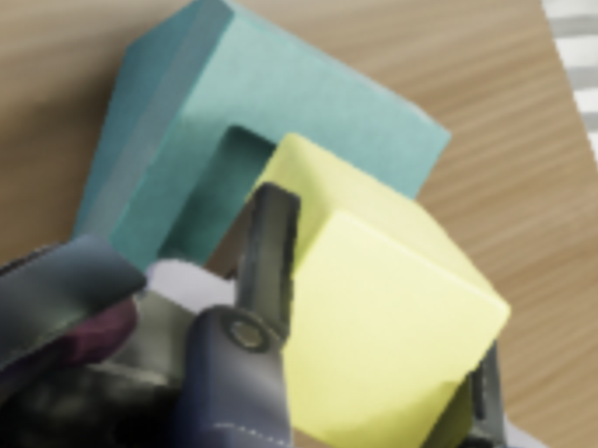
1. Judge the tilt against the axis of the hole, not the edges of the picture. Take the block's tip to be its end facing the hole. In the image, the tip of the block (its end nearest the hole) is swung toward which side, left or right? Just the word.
right
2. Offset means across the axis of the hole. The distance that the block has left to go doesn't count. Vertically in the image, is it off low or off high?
High
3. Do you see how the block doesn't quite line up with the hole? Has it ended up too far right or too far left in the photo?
It's ended up too far right.
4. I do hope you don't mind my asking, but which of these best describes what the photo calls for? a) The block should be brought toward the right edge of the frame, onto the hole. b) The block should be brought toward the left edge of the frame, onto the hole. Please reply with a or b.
b
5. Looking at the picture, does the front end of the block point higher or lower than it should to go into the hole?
lower
